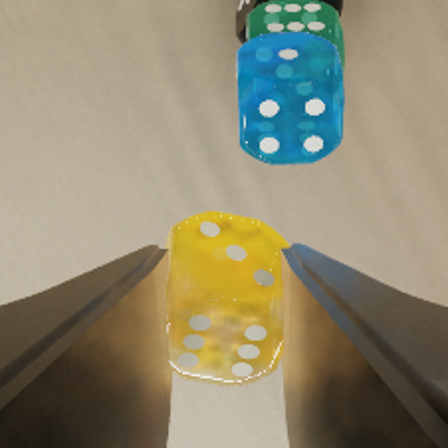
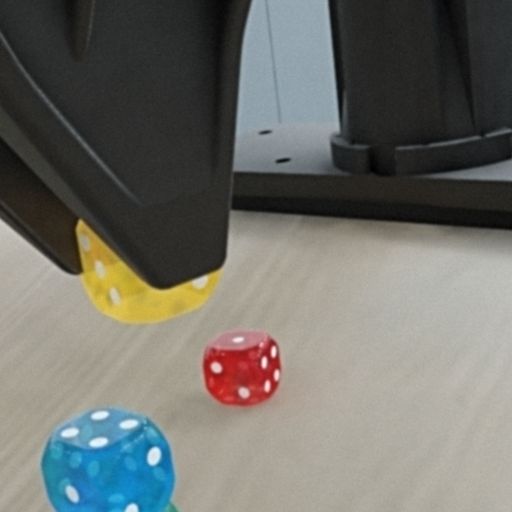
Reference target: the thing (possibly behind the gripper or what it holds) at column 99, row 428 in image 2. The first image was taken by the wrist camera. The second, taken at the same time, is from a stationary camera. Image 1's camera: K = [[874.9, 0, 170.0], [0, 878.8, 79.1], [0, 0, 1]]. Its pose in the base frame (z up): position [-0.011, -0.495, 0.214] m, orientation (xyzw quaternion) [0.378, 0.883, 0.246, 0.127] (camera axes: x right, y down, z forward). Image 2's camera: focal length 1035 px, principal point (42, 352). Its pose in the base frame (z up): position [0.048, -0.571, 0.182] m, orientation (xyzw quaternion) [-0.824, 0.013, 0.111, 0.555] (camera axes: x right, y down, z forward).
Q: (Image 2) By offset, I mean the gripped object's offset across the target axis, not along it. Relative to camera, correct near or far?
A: Far

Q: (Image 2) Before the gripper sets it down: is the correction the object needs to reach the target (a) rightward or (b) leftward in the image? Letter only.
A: b

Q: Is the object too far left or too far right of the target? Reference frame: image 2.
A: right

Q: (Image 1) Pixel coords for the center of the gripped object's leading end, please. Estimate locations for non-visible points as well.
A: (221, 253)

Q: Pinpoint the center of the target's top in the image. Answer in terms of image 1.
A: (291, 126)

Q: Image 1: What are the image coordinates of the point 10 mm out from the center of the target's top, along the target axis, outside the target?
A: (298, 173)

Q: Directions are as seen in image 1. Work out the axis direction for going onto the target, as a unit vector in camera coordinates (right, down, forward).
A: [0.04, -0.53, 0.85]

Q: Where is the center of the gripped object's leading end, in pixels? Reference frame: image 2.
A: (154, 304)

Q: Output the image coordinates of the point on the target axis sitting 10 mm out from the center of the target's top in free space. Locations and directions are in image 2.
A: (86, 363)

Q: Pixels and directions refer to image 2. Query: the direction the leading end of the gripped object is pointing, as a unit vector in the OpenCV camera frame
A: [0.18, 0.91, 0.36]

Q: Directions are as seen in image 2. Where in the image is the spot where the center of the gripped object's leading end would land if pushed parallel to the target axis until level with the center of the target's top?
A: (175, 426)

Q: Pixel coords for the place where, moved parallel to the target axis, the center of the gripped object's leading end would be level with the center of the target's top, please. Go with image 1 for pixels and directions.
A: (220, 161)
